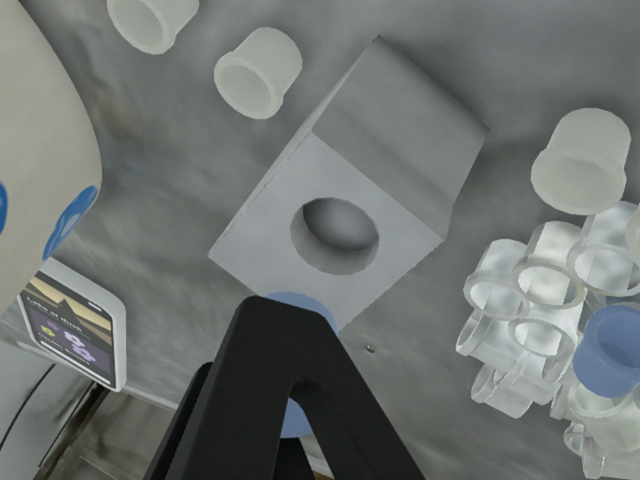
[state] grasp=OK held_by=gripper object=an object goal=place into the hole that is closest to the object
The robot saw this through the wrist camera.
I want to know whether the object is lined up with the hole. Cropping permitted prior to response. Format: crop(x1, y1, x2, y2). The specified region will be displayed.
crop(180, 130, 450, 400)
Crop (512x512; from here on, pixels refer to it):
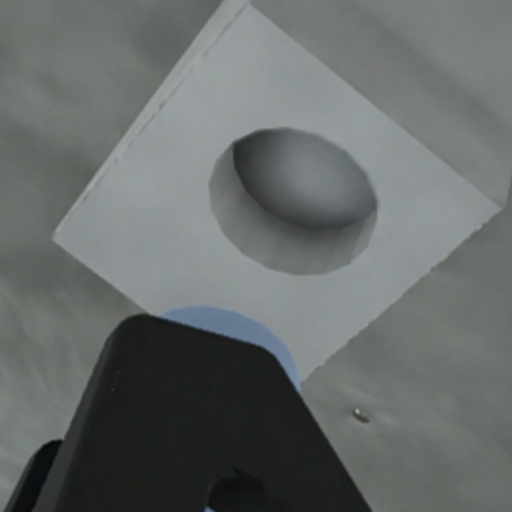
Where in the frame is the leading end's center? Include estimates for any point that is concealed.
[213, 371]
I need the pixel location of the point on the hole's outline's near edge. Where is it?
[323, 136]
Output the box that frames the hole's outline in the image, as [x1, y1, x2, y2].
[208, 127, 377, 275]
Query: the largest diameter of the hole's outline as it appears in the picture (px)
174 px
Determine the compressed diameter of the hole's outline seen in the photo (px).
141 px
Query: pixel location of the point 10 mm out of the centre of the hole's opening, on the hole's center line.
[270, 251]
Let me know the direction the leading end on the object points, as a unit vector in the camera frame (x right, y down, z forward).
[0.15, -0.57, 0.81]
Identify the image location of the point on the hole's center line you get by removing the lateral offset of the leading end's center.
[204, 397]
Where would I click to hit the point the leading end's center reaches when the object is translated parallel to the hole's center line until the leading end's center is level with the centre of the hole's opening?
[300, 180]
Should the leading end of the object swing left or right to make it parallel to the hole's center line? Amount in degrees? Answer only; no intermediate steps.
Right, 6 deg
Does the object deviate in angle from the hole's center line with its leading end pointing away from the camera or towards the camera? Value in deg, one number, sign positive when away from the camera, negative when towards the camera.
0
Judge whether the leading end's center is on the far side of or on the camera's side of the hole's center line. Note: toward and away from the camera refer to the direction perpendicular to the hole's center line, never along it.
Camera's side
